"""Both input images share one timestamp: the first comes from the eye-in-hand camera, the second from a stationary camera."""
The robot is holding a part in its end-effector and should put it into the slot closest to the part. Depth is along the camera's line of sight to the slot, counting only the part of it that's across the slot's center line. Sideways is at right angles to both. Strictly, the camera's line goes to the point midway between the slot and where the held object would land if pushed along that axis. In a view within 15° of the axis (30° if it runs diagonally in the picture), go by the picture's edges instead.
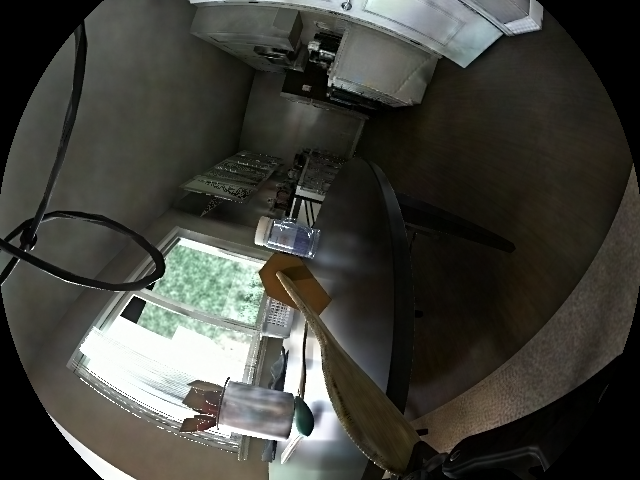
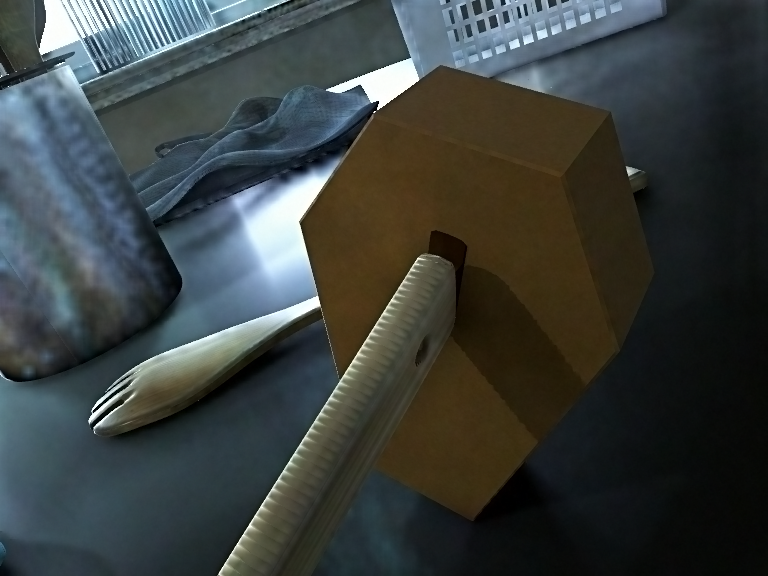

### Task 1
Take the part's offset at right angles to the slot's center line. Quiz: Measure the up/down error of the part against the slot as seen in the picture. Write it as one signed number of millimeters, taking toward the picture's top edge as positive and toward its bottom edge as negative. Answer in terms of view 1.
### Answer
+1.8 mm
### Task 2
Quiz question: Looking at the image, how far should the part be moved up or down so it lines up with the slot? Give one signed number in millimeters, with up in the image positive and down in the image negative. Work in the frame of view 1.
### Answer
-1.8 mm
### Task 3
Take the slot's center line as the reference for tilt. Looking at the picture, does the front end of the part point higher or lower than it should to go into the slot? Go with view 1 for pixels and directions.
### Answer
higher
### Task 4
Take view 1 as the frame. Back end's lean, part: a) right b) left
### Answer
a
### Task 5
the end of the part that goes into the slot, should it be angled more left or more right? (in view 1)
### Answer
right
